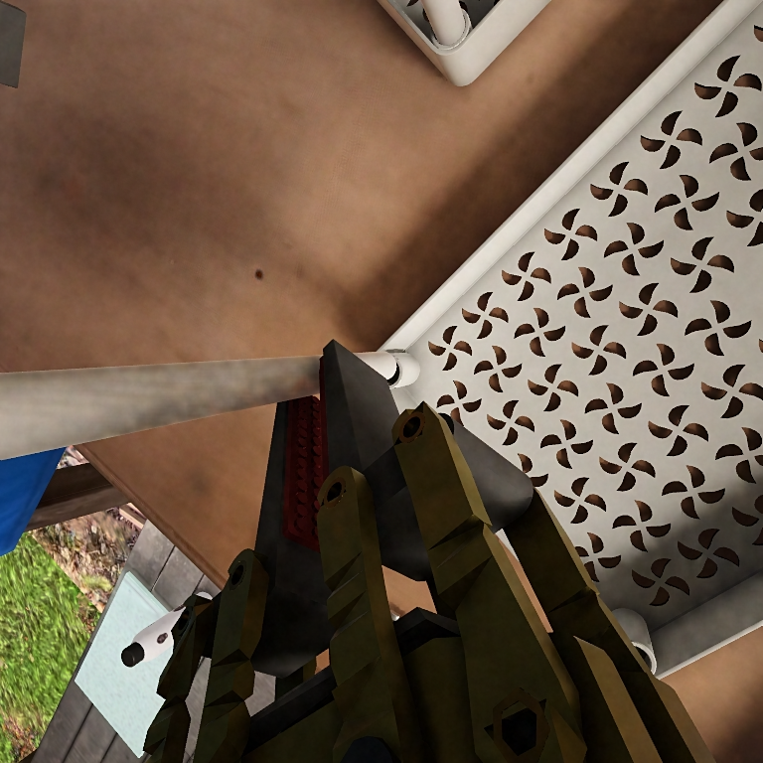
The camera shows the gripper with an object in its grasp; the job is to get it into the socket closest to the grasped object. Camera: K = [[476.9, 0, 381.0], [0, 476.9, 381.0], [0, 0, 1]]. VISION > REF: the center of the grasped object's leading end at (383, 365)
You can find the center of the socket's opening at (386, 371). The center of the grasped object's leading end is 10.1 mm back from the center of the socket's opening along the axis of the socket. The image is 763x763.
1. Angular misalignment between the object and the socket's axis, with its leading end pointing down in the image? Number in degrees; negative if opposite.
-1
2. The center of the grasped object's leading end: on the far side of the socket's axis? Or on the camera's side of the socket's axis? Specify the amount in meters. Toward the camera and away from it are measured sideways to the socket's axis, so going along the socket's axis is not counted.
Camera's side, 0.0031 m
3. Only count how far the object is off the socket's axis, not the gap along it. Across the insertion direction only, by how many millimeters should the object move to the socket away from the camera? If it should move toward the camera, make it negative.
+3.1 mm
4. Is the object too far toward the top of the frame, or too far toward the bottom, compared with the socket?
Too far toward the top
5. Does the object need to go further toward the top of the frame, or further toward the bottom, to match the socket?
Further toward the bottom
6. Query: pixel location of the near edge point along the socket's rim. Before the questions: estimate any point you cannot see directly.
(399, 370)
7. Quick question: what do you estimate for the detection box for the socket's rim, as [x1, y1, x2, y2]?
[373, 357, 399, 385]
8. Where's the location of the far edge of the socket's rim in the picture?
(373, 373)
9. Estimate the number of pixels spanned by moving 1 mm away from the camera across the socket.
2.1
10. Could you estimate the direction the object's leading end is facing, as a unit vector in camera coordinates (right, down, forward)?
[0.37, -0.08, 0.92]
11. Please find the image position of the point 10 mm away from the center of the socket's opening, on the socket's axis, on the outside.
(377, 372)
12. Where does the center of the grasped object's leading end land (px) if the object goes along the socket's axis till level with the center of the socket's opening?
(391, 364)
